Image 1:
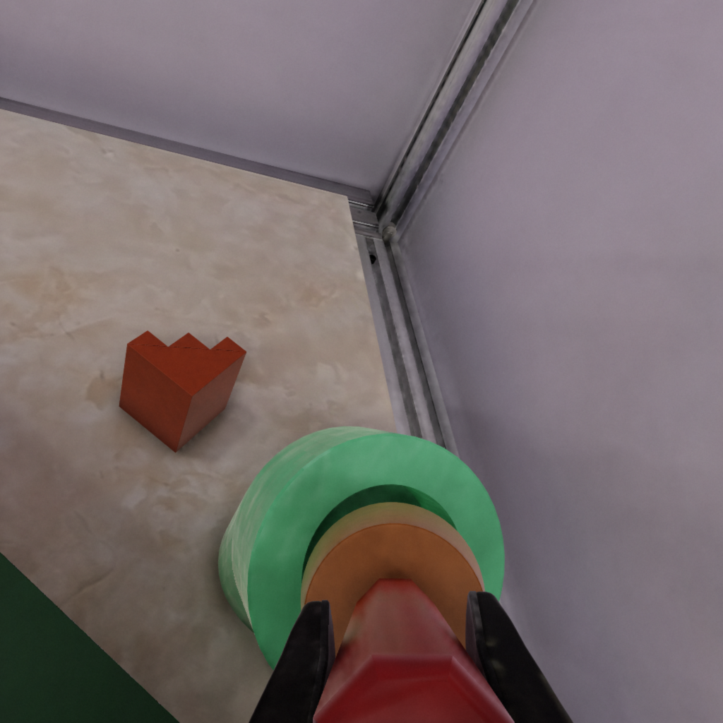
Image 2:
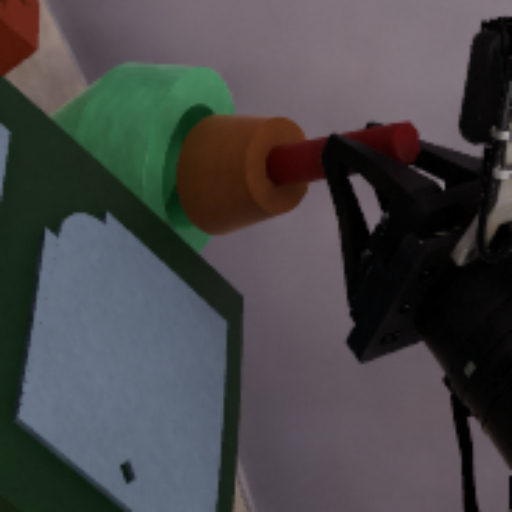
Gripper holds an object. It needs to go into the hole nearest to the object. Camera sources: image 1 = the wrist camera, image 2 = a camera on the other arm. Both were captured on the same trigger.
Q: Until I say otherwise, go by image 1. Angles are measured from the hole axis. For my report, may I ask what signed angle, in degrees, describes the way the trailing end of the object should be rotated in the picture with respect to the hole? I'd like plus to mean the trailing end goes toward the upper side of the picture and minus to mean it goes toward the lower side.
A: -14°
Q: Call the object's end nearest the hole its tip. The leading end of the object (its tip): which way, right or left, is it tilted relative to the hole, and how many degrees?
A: Right, 21°
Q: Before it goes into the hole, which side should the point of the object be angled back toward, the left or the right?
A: It should be angled back toward the left.
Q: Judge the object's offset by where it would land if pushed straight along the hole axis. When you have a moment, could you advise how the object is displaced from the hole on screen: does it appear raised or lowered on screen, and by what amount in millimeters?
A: Lowered, 1 mm
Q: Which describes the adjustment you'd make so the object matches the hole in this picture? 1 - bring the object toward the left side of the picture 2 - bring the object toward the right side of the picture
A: 2
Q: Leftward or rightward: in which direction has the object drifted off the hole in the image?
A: Leftward
